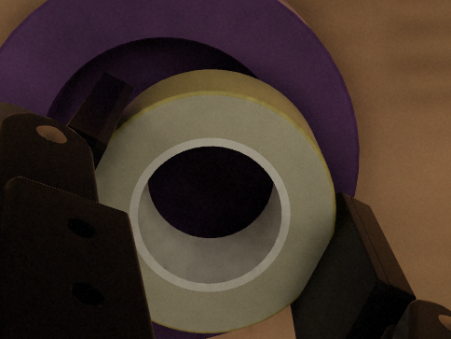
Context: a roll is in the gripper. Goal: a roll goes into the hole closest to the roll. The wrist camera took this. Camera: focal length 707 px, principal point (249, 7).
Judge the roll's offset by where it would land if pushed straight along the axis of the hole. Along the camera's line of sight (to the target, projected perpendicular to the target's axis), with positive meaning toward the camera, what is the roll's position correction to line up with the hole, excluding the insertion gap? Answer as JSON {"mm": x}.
{"mm": 1.7}
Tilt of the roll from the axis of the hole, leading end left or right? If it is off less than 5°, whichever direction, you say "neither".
neither
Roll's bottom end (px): (210, 178)
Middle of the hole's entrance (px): (164, 161)
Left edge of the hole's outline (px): (39, 144)
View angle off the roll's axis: 21°
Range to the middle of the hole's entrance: 14.8 cm
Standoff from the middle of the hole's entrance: 1.6 mm
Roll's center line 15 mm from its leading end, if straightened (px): (209, 208)
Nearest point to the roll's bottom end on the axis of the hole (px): (164, 163)
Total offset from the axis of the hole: 9.9 mm
